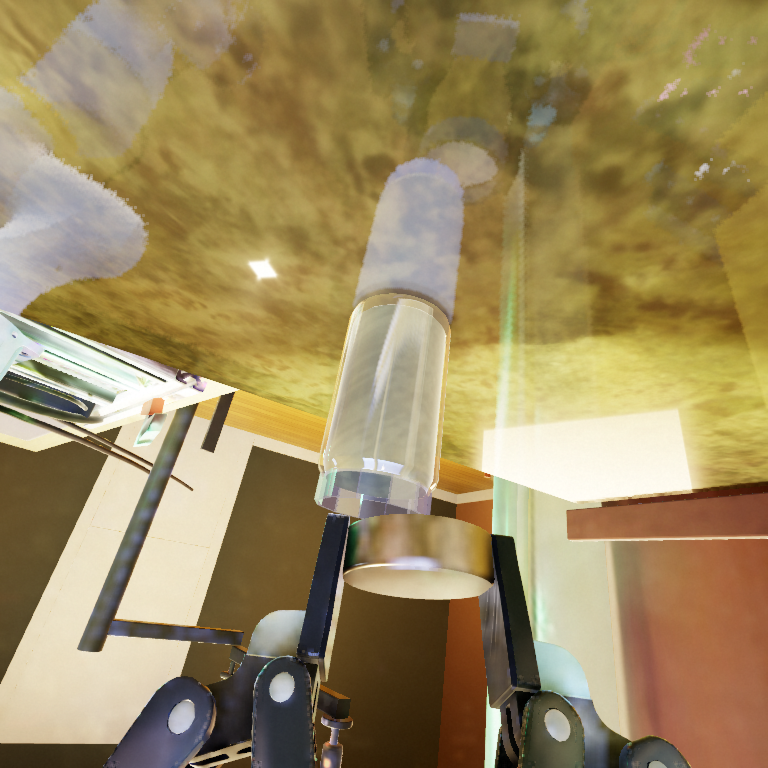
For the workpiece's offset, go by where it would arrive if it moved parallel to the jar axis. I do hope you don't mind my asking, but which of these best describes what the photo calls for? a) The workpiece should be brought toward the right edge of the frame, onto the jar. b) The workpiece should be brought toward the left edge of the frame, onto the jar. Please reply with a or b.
b
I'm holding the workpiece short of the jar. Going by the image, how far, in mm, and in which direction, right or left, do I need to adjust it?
16 mm, left
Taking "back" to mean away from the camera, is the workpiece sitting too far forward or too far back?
too far forward
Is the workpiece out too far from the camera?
No
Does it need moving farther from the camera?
Yes.
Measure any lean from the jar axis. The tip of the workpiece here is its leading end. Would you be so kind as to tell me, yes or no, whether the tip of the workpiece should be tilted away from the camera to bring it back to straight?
No
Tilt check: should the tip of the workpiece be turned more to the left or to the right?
right
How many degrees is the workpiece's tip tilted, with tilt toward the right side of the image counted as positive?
-5°
